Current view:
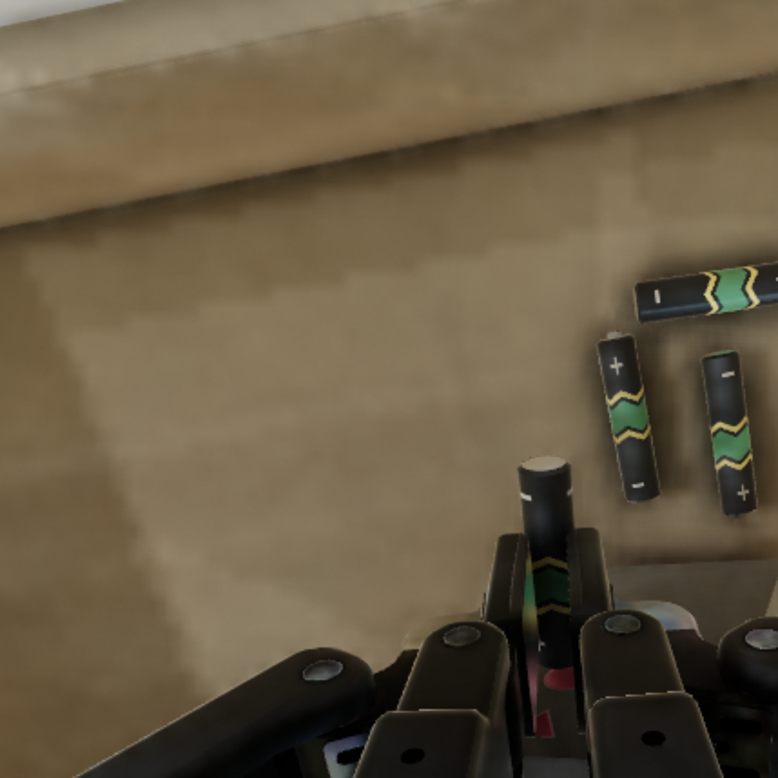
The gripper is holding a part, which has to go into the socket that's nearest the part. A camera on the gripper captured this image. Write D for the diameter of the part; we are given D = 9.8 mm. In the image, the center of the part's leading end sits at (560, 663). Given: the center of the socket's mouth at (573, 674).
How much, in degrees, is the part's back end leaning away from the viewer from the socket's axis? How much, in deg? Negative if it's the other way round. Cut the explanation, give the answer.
-8
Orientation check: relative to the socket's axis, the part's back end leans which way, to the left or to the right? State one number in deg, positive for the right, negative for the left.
+7
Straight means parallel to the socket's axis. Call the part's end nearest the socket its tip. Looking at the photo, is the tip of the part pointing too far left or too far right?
It's pointing too far left.
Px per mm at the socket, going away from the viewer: 2.2
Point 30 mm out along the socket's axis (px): (543, 538)
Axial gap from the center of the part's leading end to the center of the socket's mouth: 2 mm
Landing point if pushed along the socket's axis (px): (562, 672)
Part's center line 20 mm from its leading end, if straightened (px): (540, 574)
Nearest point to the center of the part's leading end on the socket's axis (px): (570, 665)
